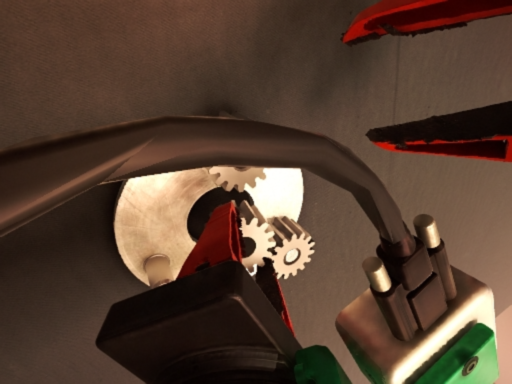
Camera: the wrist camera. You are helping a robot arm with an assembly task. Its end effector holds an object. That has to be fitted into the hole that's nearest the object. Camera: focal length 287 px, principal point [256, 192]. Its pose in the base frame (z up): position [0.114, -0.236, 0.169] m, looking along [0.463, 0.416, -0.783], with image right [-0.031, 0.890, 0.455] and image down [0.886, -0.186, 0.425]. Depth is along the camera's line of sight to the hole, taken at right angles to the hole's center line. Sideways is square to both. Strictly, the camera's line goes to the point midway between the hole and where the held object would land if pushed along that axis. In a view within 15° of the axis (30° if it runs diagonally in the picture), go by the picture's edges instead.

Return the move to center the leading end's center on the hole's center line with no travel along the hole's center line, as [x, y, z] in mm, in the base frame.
[-3.3, -4.8, 0.0]

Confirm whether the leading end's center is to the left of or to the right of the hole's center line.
right

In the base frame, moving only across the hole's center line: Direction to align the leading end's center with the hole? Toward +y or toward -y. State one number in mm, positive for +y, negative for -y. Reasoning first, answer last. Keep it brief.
Move to the right ≈ -2.6 mm, along [-0.48, 0.88, 0.00]
Move away from the viewer ≈ -5.2 mm, along [0.88, 0.48, 0.00]
y: -2.6 × 0.88 + -5.2 × 0.48 = -4.8 mm
=> -4.8

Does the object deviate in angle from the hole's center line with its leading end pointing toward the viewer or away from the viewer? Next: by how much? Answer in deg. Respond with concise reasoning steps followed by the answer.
Leading end at [234, 227]
10 mm back along its center line: [237, 234]
If it were straight, that would be at [240, 235]
The difference has a component of 1.8 px toward the viewer
At about 1.12 px/mm, that's 1.8 / 1.12 = 1.6 mm
Its tail end leans asin(1.6 / 10) = 9° that way, so its leading end points away from the viewer
=> 9° away

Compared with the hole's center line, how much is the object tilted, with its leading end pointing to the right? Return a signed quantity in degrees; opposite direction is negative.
6

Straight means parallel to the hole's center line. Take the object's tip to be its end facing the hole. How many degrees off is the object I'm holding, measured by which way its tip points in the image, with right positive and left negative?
6°

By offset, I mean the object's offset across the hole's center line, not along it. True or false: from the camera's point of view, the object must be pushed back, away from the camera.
False

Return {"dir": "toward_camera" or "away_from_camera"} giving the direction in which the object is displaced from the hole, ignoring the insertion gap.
{"dir": "away_from_camera"}

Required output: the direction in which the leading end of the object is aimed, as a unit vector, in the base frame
[0.09, 0.17, -0.98]

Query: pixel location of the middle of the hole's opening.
[222, 218]

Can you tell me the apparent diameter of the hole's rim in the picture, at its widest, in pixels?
73

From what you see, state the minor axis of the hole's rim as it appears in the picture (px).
57

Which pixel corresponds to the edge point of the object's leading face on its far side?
[248, 247]

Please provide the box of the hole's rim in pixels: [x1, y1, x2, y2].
[187, 185, 254, 248]

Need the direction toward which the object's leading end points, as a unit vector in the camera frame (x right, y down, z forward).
[-0.29, -0.37, 0.88]

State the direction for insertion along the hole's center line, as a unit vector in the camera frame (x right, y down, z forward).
[-0.45, -0.43, 0.78]

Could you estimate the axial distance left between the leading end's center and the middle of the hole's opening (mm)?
9.5

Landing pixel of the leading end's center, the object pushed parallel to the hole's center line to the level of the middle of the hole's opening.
[229, 220]
